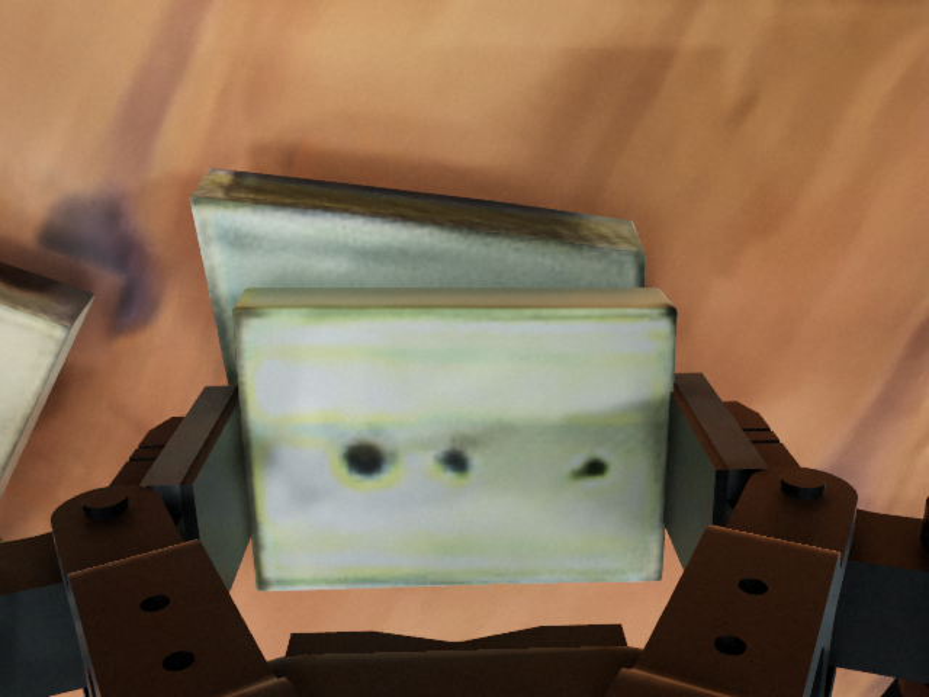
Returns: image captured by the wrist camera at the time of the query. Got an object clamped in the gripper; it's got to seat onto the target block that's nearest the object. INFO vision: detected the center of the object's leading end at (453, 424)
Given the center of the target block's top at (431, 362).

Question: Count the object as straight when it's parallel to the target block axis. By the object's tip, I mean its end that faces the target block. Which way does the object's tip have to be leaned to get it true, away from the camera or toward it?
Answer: Toward
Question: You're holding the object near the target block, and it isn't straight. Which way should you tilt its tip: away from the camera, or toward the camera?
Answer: toward
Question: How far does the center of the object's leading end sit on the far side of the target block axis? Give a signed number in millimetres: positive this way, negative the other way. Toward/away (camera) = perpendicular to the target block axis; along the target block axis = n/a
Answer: +10.1
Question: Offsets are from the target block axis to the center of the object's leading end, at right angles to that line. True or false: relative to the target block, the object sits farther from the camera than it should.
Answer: True
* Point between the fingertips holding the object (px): (456, 436)
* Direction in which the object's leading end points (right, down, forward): [-0.01, -0.34, 0.94]
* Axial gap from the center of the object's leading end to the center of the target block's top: 2.5 mm
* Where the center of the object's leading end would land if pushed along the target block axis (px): (453, 417)
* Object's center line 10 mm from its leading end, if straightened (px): (455, 456)
